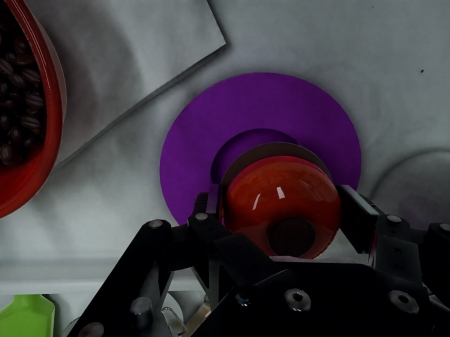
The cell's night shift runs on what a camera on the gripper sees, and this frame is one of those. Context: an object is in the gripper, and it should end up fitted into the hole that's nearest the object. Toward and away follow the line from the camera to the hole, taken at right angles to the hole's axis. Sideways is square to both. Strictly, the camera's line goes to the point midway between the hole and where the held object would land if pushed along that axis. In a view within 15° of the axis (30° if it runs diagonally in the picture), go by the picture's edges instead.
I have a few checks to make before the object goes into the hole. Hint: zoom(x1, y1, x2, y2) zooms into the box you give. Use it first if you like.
zoom(140, 80, 370, 310)
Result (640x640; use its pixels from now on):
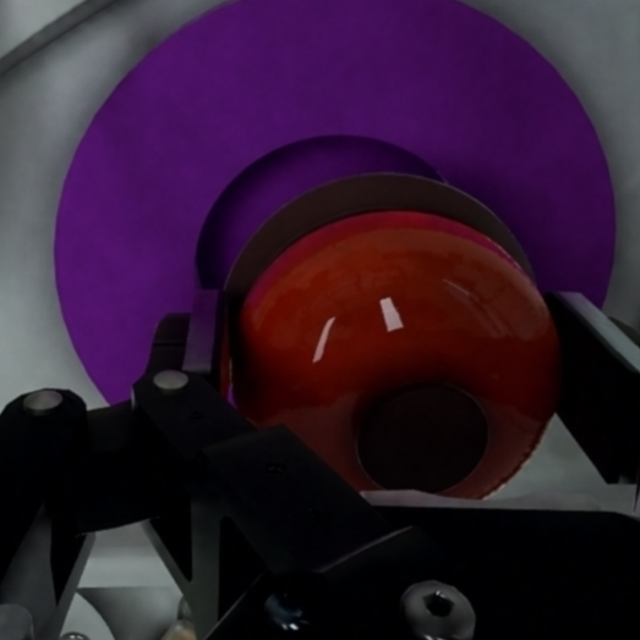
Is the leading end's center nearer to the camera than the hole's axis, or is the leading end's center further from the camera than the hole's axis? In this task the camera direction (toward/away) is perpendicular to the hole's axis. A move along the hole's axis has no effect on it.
Further
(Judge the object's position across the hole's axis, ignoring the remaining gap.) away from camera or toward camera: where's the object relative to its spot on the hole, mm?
away from camera, 3.4 mm
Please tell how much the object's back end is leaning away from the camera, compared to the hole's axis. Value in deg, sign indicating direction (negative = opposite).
-1
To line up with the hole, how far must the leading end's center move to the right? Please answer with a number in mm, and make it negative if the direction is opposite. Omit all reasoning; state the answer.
-5.1
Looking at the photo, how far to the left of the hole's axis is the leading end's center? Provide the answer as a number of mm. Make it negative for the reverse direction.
-5.1
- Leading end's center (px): (373, 325)
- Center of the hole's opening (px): (333, 275)
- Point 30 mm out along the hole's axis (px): (350, 330)
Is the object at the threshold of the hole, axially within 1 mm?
No
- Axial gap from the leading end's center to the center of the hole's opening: 25.1 mm
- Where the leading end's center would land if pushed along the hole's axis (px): (356, 280)
